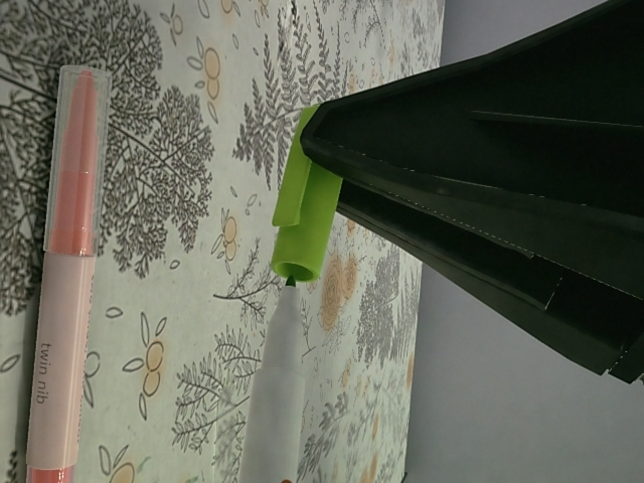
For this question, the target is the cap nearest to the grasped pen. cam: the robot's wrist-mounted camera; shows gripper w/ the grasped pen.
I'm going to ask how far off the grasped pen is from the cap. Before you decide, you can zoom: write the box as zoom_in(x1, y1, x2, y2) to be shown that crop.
zoom_in(190, 220, 390, 420)
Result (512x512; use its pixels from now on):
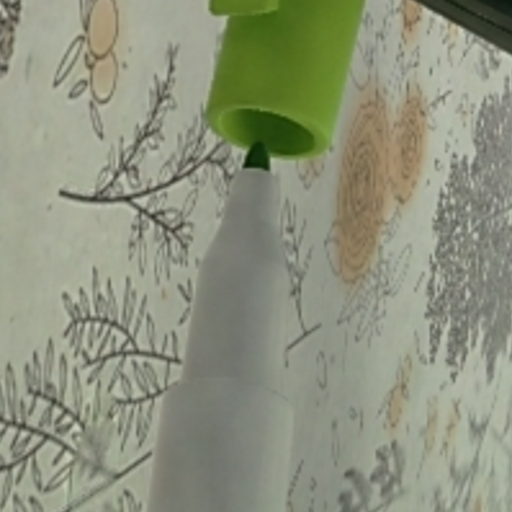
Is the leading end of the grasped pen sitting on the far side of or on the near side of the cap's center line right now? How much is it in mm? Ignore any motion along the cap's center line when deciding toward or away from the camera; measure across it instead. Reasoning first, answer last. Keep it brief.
Leading end at (259, 141), cap at (267, 131)
Gap along the axis ≈ 1.6 mm
Pushed straight in, it lands at (264, 123)
Its miss has a component of 6.7 px to the near side
Scale that way ≈ 4.47 px/mm
Offset = 6.7 / 4.47 = 1.5 mm
Answer: Near side, 1.5 mm
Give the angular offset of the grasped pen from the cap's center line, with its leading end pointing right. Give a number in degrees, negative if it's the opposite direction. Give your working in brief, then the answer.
Leading end at (259, 141)
20 mm back along its center line: (233, 362)
If it were straight, that would be at (202, 371)
The difference has a component of 27.6 px right
At about 12.84 px/mm, that's 27.6 / 12.84 = 2.1 mm
Its rear end leans asin(2.1 / 20) = 6° that way, so its leading end points left
Answer: -6
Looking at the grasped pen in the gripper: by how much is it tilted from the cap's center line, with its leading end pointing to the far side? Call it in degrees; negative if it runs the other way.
10
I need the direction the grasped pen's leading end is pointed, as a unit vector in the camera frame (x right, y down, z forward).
[0.08, -0.82, 0.57]
